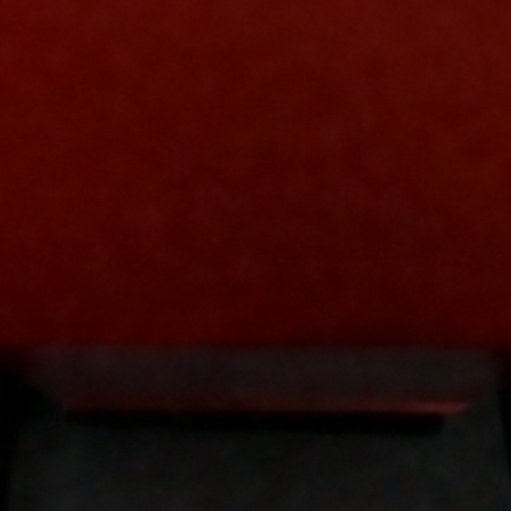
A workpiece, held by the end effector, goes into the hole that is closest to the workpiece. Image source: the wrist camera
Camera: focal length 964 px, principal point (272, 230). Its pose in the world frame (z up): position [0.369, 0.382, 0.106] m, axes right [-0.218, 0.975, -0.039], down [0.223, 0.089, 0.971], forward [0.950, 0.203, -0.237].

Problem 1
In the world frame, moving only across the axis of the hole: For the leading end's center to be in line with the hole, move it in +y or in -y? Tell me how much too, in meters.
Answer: -y, 0.001 m

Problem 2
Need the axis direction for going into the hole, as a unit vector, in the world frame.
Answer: [0.98, 0.18, 0.00]

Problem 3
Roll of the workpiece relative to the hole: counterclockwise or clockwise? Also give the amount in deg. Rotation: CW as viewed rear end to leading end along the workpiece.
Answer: counterclockwise, 1.2°

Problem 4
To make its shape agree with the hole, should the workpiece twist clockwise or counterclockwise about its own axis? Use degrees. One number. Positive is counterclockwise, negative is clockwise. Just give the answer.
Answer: -1.2

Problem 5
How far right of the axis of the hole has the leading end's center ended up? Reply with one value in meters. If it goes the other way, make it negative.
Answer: 0.001

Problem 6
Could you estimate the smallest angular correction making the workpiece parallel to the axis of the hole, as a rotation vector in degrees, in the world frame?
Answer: [-1, 4, -1]

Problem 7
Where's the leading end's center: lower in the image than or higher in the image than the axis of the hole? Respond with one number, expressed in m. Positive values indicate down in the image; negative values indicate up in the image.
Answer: -0.001

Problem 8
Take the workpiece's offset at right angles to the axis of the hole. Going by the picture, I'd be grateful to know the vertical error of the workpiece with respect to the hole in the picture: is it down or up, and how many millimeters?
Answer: Up, 1 mm

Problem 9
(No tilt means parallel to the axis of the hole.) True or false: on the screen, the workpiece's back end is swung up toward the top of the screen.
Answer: True

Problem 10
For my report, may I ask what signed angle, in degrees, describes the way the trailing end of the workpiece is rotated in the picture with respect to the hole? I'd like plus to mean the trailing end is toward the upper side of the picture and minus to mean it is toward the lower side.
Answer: +3.8°

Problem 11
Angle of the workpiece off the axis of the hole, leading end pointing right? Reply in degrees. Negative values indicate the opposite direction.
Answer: 0.4
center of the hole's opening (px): (258, 244)
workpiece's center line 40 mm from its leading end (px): (272, 93)
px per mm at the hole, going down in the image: 6.9
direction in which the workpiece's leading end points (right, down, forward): [-0.03, 0.30, 0.95]

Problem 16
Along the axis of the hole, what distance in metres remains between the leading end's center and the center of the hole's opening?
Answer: Can't tell exactly when looking along the axis: roughly 0.005 to 0.020 m. A look from the side would settle it.
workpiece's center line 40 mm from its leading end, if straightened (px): (275, 120)
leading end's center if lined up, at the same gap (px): (259, 230)
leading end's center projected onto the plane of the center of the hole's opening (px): (262, 239)
